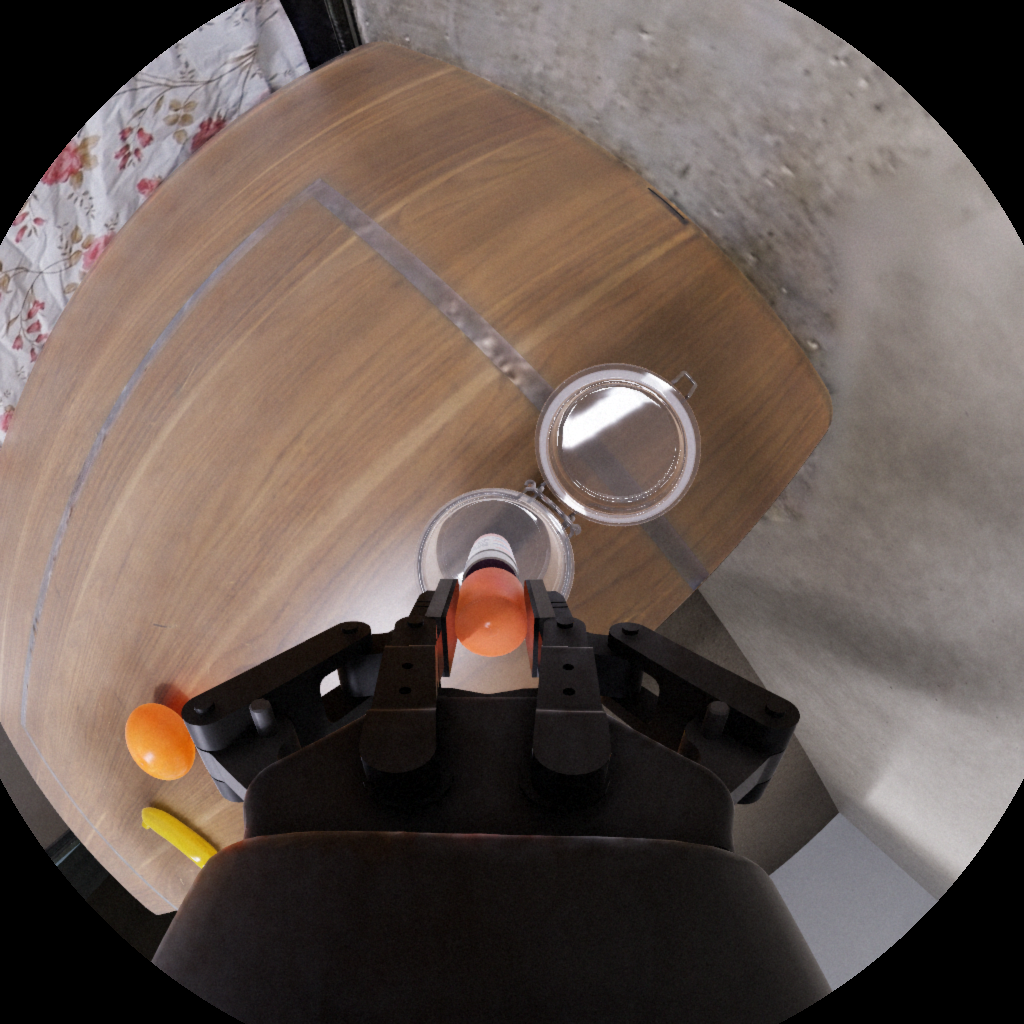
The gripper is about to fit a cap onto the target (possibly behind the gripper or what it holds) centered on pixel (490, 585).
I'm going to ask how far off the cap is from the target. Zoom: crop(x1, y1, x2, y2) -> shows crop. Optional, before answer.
crop(380, 530, 530, 680)
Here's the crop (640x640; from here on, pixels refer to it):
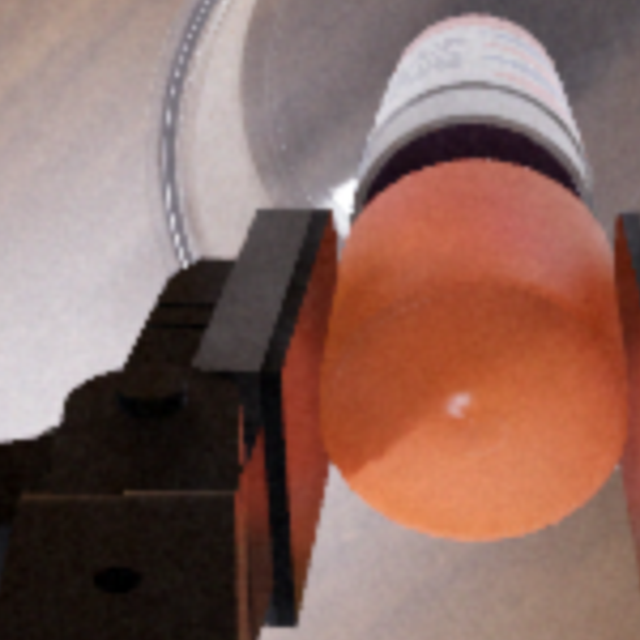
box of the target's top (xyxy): [347, 113, 599, 356]
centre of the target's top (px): (473, 237)
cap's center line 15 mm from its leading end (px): (475, 363)

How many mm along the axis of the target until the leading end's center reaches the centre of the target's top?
Hard to tell from nearly end-on: roughly 0 to 17 mm. A side view would help.
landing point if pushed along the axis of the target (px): (476, 275)

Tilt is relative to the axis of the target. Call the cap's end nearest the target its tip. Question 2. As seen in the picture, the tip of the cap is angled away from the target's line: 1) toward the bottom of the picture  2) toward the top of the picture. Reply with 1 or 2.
2

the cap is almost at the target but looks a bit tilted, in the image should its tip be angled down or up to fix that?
its tip should be angled down.

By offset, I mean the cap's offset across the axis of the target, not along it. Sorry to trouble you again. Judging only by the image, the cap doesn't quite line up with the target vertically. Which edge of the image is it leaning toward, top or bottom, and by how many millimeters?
Bottom, 3.9 mm

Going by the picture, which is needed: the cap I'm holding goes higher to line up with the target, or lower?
higher
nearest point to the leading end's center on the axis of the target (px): (472, 248)
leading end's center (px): (476, 287)
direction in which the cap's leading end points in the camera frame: [-0.04, -0.26, 0.97]
